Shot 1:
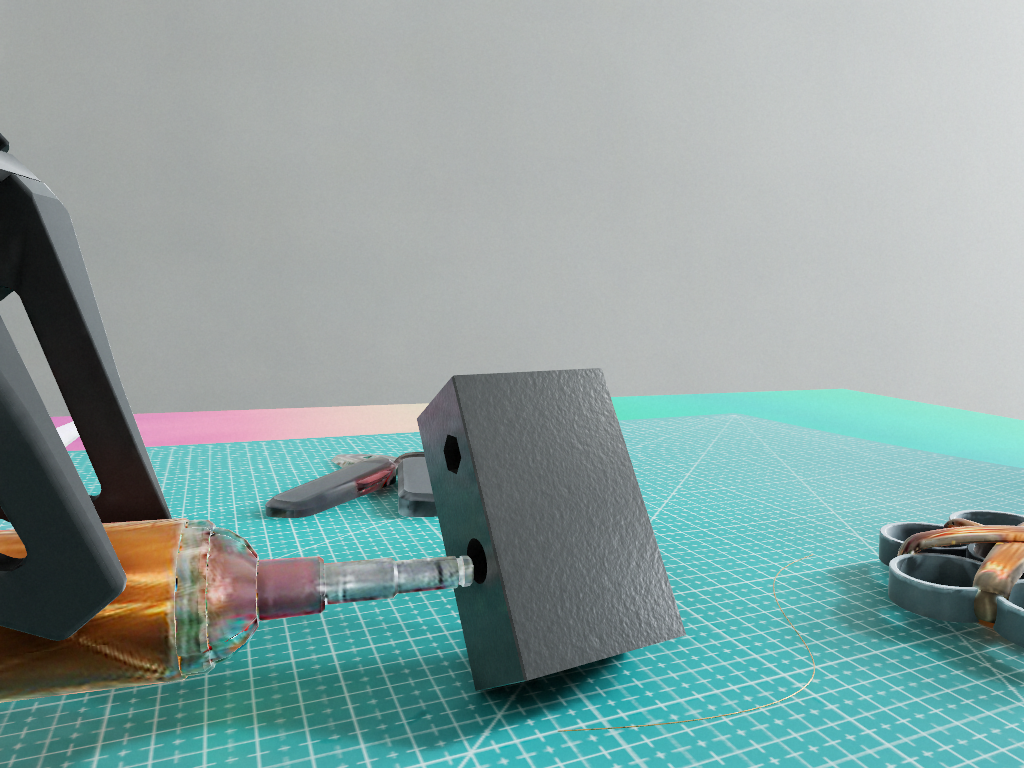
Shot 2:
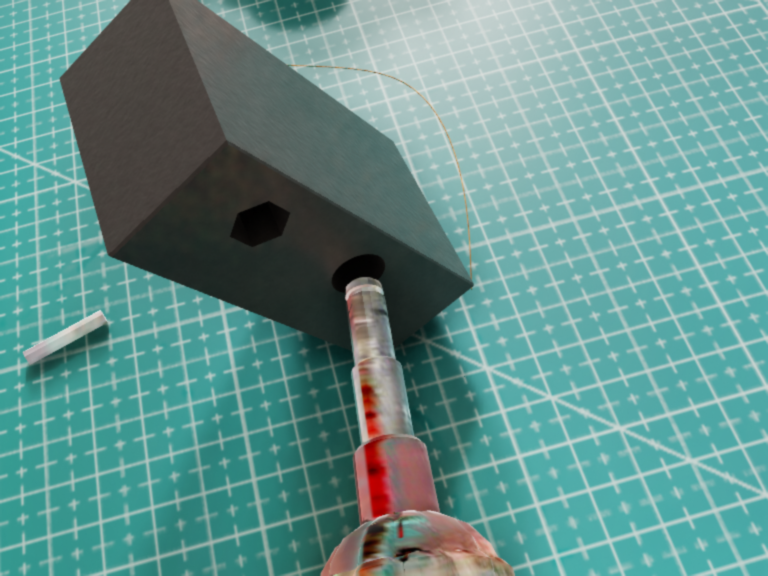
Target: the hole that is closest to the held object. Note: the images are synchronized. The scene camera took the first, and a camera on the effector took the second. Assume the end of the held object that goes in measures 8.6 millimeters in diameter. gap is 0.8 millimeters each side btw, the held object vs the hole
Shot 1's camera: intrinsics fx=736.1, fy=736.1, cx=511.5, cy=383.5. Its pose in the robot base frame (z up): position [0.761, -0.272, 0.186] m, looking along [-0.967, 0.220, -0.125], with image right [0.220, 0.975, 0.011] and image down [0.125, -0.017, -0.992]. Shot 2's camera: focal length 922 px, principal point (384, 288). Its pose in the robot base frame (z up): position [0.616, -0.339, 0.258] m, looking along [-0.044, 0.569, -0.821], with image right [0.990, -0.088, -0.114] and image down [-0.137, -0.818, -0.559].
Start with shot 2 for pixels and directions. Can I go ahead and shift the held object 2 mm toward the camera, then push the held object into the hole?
Not yet. Swing the held object's tail end 13° right, pivoting on its leading end. Then make that move, and push it straight in.
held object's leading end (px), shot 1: (471, 570)
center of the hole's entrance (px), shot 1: (476, 561)
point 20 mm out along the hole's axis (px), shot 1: (392, 576)
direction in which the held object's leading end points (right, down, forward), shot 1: [0.96, -0.02, 0.27]
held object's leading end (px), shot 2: (362, 285)
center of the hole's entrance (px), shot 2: (358, 273)
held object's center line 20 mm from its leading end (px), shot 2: (378, 383)
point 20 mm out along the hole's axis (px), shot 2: (401, 363)
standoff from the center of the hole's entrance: 1 mm
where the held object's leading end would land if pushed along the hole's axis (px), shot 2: (360, 280)
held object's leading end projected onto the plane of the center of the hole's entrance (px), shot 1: (476, 569)
